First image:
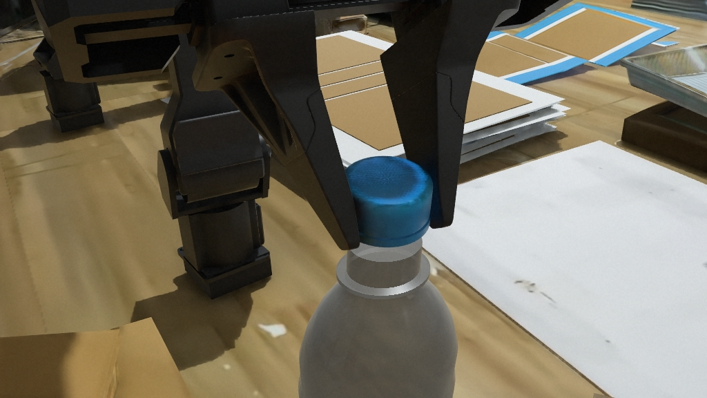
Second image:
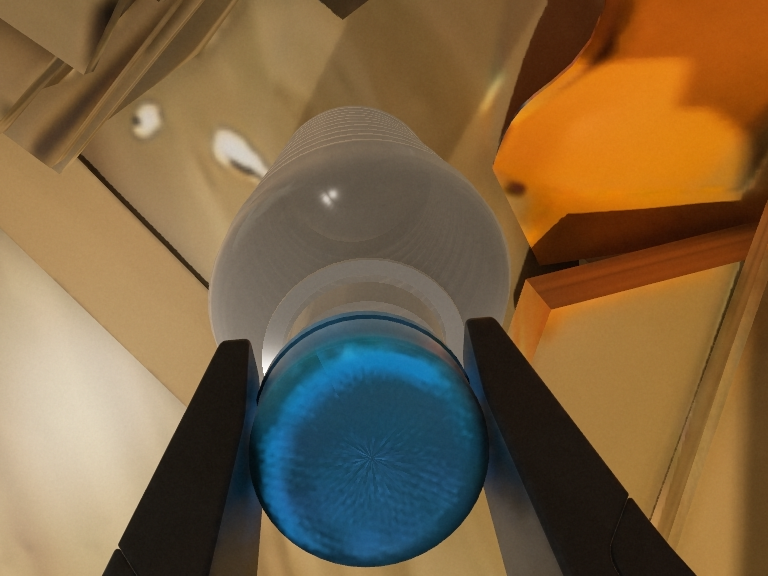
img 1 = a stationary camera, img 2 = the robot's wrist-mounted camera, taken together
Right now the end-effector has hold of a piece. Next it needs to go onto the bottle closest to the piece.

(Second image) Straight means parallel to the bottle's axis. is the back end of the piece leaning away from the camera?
no
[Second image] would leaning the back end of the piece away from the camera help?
yes
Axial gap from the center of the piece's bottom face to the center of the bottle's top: 8 mm
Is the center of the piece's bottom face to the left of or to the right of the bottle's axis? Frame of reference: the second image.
Left
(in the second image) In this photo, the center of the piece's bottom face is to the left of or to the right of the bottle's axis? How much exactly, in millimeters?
Left, 1 mm
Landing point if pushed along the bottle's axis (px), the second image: [362, 395]
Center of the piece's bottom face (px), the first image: [383, 217]
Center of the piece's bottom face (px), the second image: [365, 419]
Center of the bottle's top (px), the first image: [384, 241]
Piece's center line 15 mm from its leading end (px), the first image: [386, 181]
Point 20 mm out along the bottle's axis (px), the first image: [384, 190]
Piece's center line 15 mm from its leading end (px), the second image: [371, 455]
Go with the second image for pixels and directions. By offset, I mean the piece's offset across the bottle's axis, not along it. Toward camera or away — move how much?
2 mm toward the camera.
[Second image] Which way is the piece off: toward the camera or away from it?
Away from the camera, 2 mm.
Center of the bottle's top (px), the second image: [365, 381]
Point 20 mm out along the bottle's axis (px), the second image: [375, 443]
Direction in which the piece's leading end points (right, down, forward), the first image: [-0.03, 0.81, 0.59]
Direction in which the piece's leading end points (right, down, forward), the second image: [-0.07, -0.16, 0.98]
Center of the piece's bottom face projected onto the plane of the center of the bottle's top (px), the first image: [383, 237]
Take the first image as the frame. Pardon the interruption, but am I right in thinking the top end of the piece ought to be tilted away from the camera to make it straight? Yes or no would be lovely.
Yes
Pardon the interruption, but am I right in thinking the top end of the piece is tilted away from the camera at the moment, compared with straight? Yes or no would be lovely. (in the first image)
No
